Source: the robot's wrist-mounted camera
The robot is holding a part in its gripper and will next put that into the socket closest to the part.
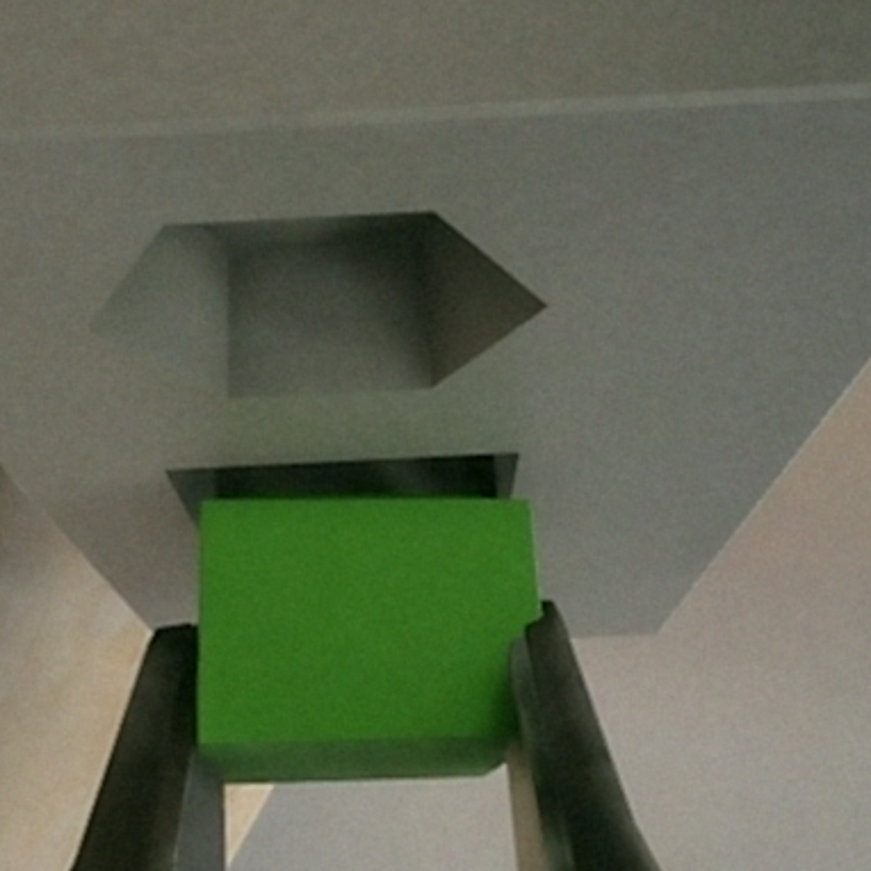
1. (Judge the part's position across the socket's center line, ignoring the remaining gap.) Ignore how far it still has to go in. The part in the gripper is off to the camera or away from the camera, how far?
Away from the camera, 1.6 mm.

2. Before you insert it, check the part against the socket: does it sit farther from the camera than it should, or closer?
Farther

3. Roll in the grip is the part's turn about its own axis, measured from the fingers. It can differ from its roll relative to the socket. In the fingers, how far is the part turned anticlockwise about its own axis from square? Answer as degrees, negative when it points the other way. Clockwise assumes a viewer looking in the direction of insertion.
-9

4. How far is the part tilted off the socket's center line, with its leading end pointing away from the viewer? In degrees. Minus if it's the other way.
1

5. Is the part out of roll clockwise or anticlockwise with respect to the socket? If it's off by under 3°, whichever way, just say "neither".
Clockwise

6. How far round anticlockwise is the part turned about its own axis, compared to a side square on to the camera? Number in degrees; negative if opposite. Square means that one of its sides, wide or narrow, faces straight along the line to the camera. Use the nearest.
-6
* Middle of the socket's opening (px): (350, 512)
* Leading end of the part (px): (350, 532)
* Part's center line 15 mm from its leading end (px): (355, 674)
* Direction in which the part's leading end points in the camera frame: [-0.04, -0.93, 0.38]
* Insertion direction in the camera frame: [-0.04, -0.93, 0.37]
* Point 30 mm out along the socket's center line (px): (360, 809)
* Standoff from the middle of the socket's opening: 1.6 mm
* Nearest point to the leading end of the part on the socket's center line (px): (351, 527)
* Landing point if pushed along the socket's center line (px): (350, 517)
